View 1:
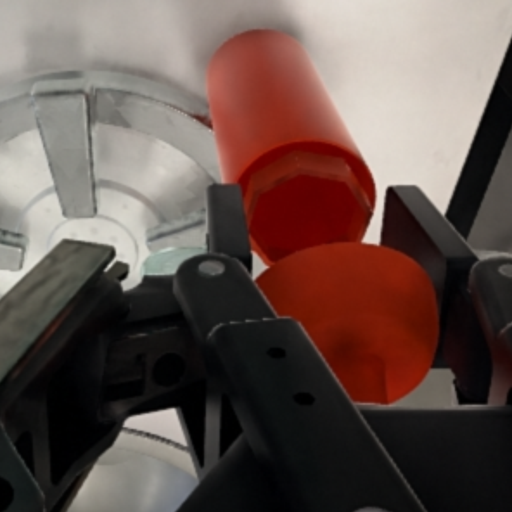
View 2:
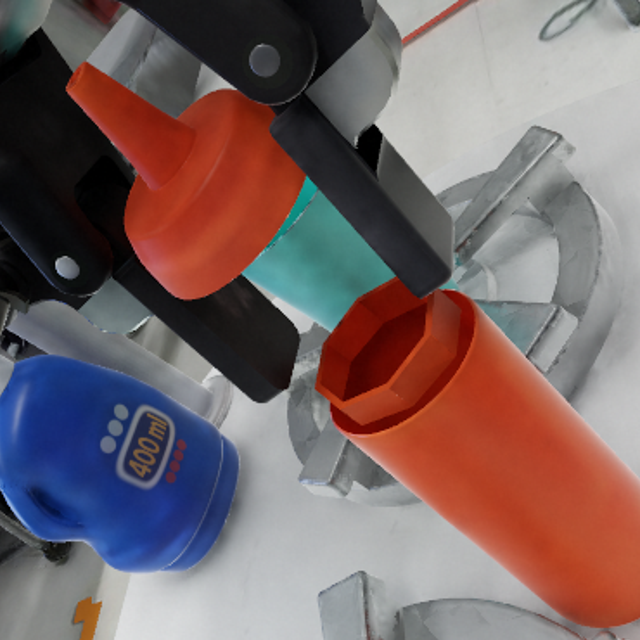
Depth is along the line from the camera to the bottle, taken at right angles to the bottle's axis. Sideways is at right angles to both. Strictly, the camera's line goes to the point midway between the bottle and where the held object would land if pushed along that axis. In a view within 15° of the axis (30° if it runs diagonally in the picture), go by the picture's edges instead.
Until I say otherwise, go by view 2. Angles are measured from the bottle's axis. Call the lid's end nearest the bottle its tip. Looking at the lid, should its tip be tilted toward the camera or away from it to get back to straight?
toward
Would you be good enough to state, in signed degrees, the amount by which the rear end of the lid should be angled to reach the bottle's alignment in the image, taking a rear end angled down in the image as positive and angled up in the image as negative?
-2°
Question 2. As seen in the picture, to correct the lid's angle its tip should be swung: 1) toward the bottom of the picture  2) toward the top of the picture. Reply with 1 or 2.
1
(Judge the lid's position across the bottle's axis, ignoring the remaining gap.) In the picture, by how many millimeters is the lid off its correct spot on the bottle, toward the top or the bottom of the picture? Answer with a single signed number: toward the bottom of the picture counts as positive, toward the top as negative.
-2.5 mm
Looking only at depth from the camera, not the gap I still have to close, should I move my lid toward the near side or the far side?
Toward the near side.
